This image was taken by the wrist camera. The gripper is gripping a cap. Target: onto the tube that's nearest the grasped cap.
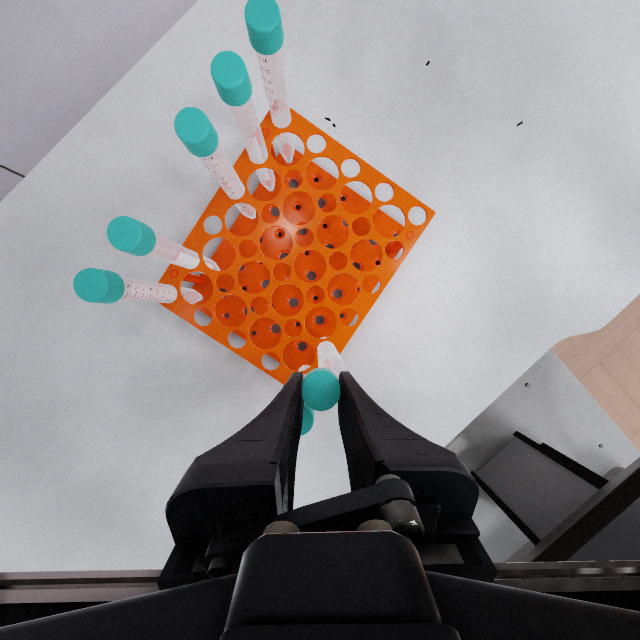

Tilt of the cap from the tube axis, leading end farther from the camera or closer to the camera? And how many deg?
9° farther
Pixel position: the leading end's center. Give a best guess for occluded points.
[320, 386]
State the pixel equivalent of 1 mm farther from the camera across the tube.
1.6
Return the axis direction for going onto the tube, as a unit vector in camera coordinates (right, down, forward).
[-0.02, -0.05, 1.00]
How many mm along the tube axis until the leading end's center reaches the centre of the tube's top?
10.7 mm
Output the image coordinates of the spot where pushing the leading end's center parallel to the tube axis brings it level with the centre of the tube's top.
[320, 380]
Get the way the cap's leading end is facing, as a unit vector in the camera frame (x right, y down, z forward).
[-0.01, 0.11, 0.99]
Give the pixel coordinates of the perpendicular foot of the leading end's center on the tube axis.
[333, 375]
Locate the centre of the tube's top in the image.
[332, 369]
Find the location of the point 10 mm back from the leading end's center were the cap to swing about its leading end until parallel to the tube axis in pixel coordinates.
[321, 393]
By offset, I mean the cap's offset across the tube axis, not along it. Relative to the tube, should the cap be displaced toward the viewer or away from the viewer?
Toward the viewer
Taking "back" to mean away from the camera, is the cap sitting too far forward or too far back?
too far back
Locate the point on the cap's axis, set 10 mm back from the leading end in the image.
[320, 390]
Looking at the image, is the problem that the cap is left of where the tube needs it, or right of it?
It's left of it.
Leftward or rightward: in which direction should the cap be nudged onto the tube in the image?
Rightward
